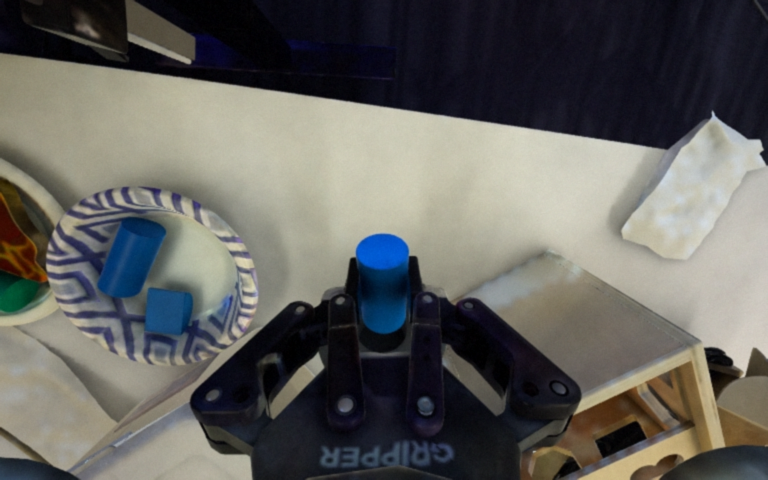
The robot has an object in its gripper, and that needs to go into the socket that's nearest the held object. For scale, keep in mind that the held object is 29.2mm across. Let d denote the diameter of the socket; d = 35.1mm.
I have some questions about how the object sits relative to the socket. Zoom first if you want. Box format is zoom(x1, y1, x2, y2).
zoom(290, 220, 450, 380)
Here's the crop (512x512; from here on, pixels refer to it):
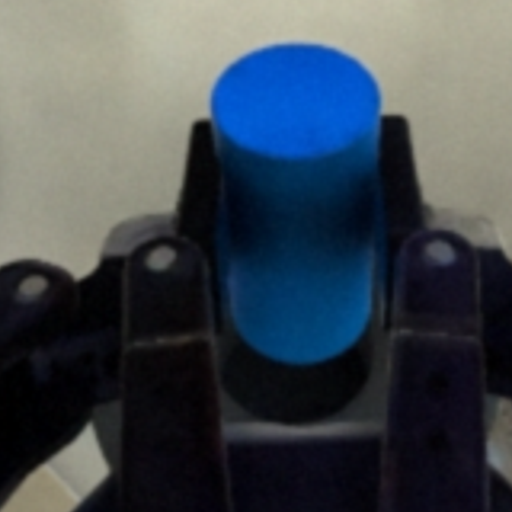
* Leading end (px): [301, 303]
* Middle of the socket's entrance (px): [293, 345]
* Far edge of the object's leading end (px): [300, 248]
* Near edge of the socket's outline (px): [293, 424]
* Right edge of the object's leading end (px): [370, 302]
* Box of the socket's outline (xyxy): [212, 273, 373, 424]
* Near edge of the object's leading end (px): [302, 365]
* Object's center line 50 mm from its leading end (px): [296, 136]
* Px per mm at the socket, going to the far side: 4.3
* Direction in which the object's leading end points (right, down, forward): [0.02, 0.75, 0.66]
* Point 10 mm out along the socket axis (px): [292, 323]
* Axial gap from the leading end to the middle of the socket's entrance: 11 mm
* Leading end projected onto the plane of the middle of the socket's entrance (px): [301, 328]
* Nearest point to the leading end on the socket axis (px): [292, 320]
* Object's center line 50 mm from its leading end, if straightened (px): [300, 162]
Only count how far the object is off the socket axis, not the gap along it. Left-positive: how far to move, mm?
2 mm
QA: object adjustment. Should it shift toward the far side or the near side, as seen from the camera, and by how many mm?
Near side, 4 mm
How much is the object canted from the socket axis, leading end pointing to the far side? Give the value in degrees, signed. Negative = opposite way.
-7
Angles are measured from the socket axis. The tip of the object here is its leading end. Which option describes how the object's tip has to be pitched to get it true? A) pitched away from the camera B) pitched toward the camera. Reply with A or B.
A
